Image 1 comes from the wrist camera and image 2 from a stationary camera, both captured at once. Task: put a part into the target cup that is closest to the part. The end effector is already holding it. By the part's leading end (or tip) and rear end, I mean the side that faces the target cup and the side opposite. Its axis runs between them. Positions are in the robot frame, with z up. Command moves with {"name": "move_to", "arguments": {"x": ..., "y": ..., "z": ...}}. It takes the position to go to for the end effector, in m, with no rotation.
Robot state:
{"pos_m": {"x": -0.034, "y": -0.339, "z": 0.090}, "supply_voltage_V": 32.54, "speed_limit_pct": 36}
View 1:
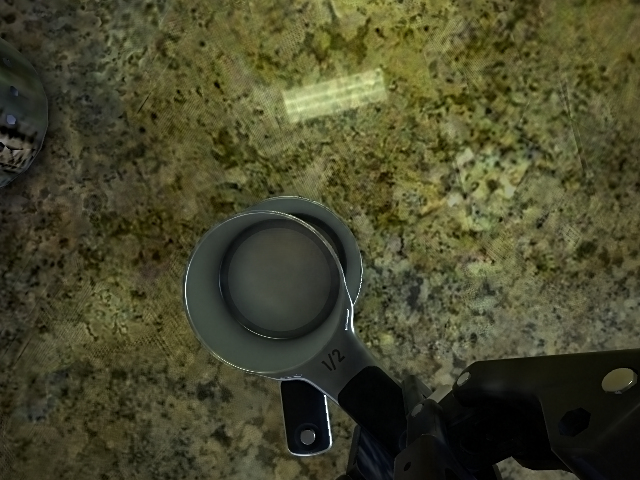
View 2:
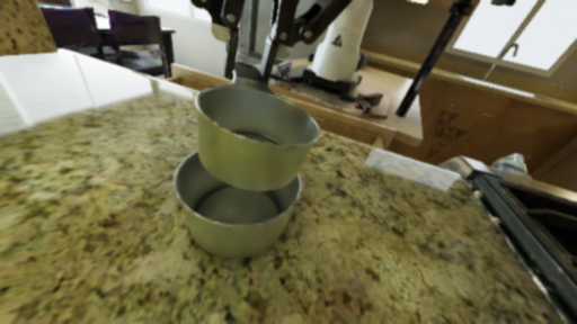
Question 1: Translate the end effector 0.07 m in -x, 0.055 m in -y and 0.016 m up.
{"name": "move_to", "arguments": {"x": -0.104, "y": -0.394, "z": 0.106}}
